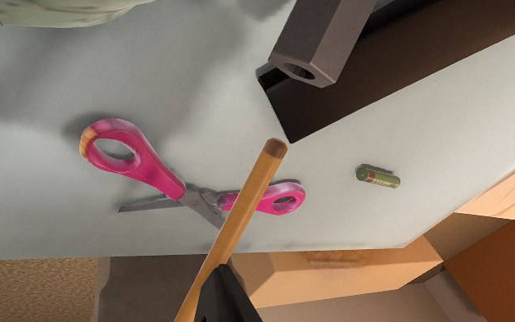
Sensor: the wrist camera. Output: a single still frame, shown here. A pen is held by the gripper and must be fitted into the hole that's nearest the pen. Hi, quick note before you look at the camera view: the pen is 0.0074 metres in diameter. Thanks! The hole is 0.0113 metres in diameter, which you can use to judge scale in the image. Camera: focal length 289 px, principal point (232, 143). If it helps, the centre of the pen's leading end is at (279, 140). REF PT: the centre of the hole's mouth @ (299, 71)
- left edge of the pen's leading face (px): (268, 135)
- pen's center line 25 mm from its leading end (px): (246, 202)
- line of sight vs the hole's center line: 75°
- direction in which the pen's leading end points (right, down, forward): [0.40, -0.86, -0.31]
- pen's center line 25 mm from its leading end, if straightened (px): (244, 209)
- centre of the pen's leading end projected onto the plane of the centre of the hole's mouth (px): (311, 75)
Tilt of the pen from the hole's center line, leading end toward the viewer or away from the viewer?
toward
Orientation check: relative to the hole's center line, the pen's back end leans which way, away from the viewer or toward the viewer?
away
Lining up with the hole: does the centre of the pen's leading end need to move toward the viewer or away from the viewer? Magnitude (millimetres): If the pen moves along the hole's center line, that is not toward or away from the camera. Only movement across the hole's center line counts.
2 mm away
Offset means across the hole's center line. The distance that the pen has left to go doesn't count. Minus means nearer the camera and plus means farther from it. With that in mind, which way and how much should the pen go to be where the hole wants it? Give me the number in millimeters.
+2 mm
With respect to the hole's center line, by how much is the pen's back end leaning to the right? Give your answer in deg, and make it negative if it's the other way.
-1
